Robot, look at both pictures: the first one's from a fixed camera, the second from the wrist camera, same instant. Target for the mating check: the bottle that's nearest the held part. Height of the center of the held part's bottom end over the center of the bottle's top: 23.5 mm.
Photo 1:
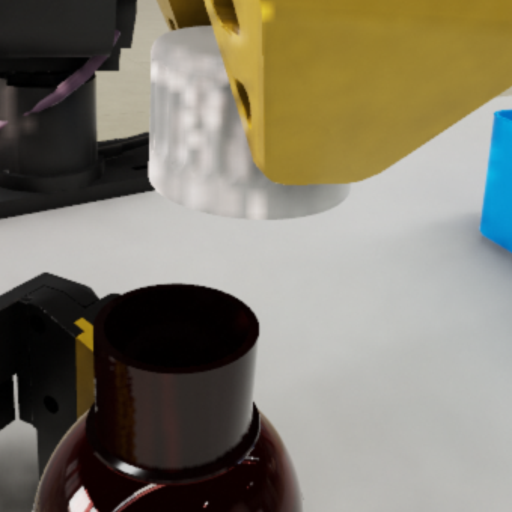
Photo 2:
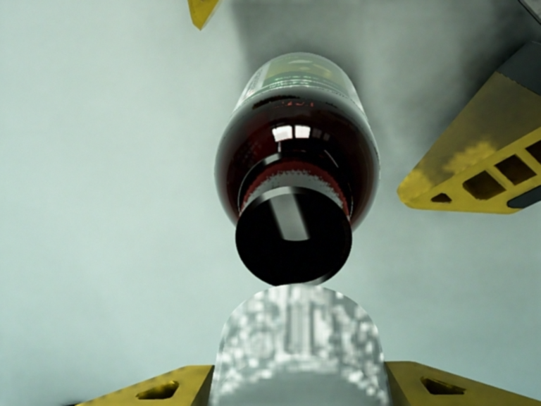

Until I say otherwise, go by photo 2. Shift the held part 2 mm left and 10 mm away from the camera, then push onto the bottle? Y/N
No. That move goes the wrong way. Move the held part 2 mm left and 10 mm toward the camera. Then push it straight on.
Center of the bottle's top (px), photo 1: (177, 324)
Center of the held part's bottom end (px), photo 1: (250, 179)
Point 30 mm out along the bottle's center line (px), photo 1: (183, 141)
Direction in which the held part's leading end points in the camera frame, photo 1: [-0.08, 0.90, 0.42]
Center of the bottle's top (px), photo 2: (293, 240)
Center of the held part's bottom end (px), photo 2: (299, 351)
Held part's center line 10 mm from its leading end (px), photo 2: (299, 391)
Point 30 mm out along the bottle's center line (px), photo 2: (289, 328)
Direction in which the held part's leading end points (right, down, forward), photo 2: [0.05, -0.41, 0.91]
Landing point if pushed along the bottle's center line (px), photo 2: (300, 280)
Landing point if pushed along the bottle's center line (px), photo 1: (240, 313)
